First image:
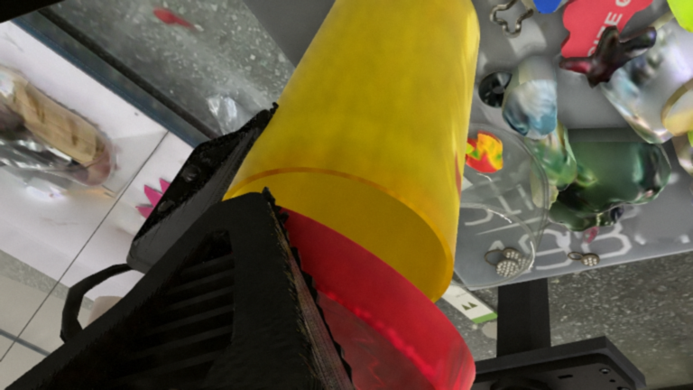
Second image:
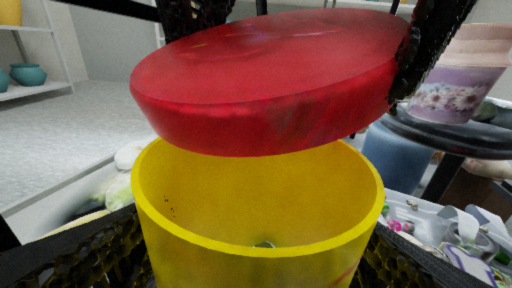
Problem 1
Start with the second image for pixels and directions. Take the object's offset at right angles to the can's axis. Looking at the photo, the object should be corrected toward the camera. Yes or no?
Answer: Yes

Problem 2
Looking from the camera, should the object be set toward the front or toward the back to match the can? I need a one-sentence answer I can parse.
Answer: It should be set toward the front.

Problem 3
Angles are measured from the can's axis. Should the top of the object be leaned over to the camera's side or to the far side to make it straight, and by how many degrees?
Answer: To the far side, 16 degrees.

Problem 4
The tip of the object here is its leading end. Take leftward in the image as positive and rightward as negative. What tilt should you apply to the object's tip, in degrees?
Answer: 12°
